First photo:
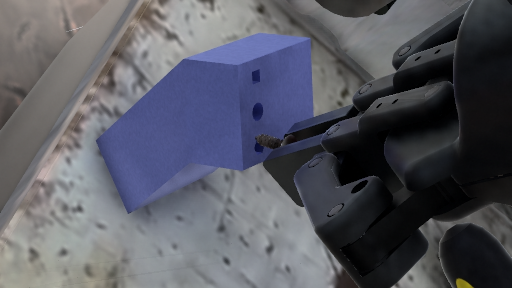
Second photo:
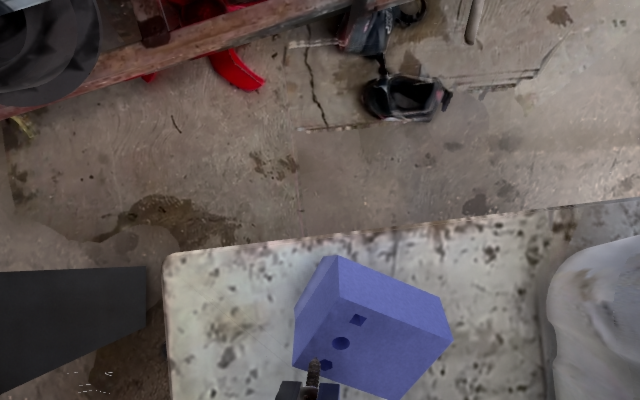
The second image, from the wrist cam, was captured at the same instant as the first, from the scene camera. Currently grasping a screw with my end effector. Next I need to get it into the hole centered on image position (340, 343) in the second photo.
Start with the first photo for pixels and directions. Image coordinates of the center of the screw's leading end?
[255, 137]
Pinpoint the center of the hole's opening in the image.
[257, 111]
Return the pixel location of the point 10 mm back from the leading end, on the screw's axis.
[278, 144]
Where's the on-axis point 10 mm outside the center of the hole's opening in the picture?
[281, 114]
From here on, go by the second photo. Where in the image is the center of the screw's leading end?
[315, 357]
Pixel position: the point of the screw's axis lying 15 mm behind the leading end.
[309, 396]
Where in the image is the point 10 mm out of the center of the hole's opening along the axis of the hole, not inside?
[341, 366]
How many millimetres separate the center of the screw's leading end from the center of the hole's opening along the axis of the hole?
3.1 mm
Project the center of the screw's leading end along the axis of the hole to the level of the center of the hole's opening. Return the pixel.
[315, 351]
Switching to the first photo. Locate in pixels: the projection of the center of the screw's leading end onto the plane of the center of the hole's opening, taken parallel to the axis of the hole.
[248, 136]
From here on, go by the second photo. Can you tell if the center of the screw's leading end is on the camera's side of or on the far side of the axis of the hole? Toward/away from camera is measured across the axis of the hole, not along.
Far side
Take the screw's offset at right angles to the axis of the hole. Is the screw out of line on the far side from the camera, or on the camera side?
On the far side from the camera, 3.7 mm.
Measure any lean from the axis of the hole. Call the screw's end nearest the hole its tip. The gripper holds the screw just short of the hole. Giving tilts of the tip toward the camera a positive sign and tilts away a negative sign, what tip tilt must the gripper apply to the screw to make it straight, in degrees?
-4°
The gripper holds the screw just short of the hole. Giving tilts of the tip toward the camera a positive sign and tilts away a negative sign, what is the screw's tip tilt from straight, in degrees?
+4°
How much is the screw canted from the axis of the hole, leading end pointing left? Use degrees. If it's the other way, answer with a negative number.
-6
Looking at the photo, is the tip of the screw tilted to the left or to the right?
To the right.
